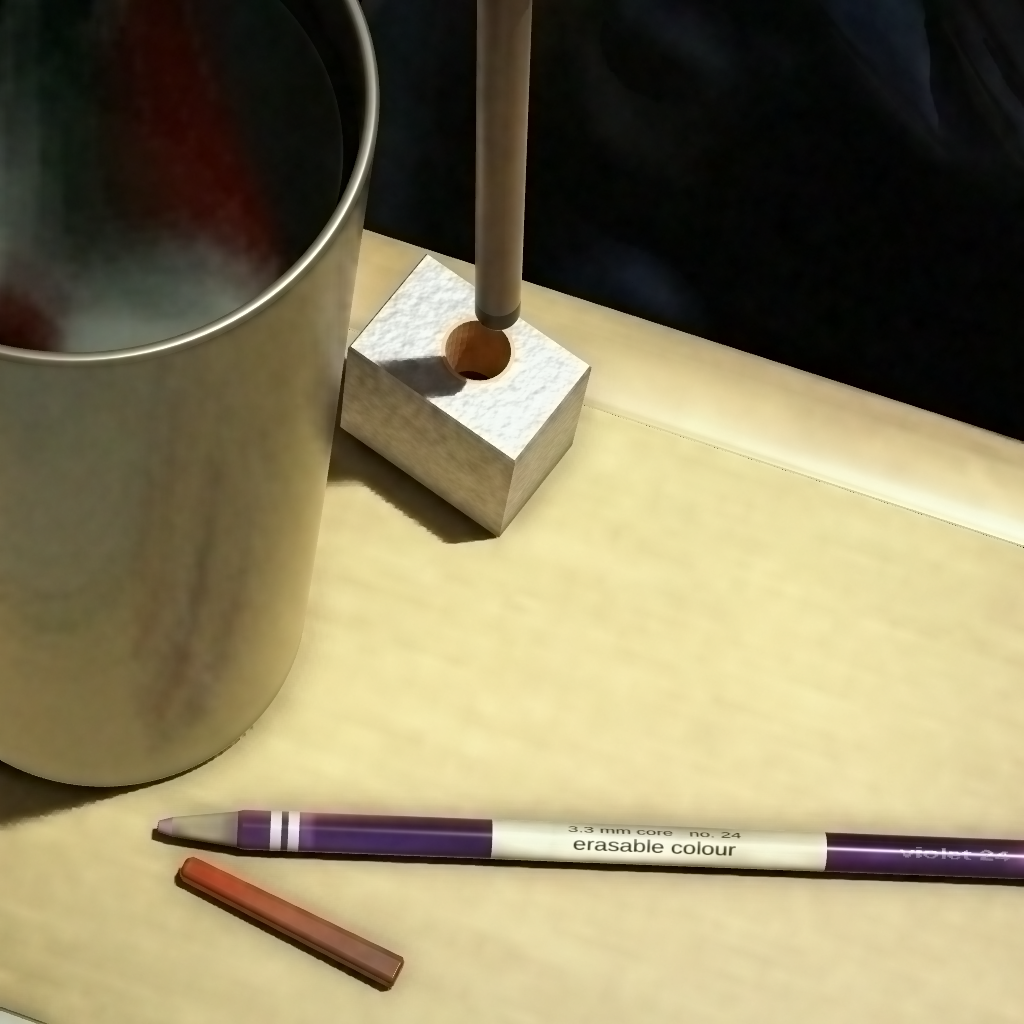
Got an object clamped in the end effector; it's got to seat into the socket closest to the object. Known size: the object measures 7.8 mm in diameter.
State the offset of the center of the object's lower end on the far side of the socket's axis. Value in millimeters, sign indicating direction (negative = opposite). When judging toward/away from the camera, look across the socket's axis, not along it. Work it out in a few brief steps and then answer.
Bottom at (497, 311), socket at (478, 350)
Gap along the axis ≈ 24.6 mm
Pushed straight in, it lands at (486, 371)
Its miss has a component of 19.7 px towards the camera
Scale that way ≈ 5.13 px/mm
Offset = 19.7 / 5.13 = 3.8 mm
So: -3.8
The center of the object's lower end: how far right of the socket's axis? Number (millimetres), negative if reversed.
+2.1
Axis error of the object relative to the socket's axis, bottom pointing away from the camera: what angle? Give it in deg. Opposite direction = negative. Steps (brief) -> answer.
Bottom at (497, 311)
50 mm back along its center line: (500, 178)
If it were straight, that would be at (523, 174)
The difference has a component of 7.6 px towards the camera
At about 5.64 px/mm, that's 7.6 / 5.64 = 1.3 mm
Its top leans asin(1.3 / 50) = 1° that way, so its bottom points away from the camera
So: +1
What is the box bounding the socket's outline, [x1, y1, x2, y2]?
[445, 320, 511, 380]
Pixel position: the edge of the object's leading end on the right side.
(520, 315)
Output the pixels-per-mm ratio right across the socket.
5.7
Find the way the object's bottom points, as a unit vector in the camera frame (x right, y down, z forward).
[-0.01, 0.36, 0.93]
